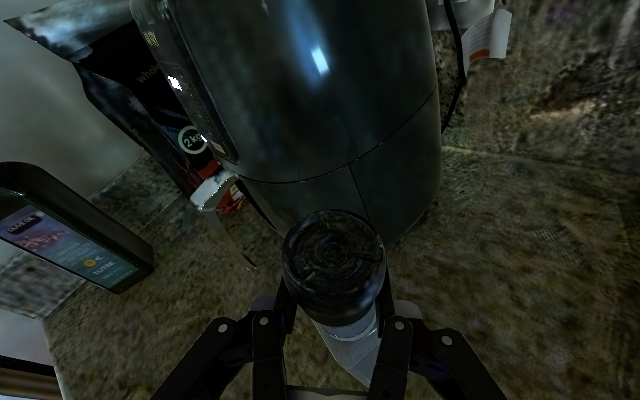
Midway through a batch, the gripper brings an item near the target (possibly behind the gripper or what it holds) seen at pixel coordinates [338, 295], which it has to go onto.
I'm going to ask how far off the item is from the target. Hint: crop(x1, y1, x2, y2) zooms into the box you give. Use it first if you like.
crop(260, 210, 430, 380)
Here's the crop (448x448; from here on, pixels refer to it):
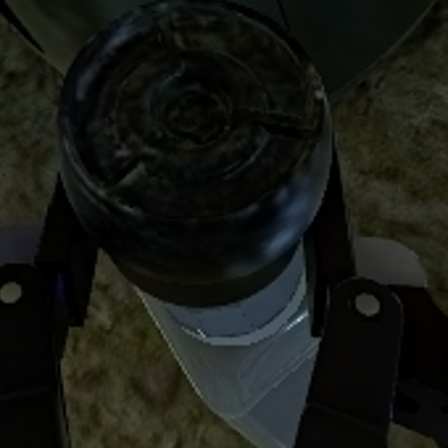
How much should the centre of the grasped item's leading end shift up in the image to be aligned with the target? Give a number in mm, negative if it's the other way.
3
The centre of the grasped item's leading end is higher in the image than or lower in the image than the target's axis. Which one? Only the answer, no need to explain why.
Lower
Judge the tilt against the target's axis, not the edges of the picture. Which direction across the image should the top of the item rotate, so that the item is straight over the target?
Left
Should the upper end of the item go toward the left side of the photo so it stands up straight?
Yes
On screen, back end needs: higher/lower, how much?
Lower, 2°
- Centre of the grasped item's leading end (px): (200, 201)
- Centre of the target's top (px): (207, 226)
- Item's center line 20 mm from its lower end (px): (196, 156)
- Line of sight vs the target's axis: 26°
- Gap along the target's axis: 21 mm
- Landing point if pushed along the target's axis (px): (222, 237)
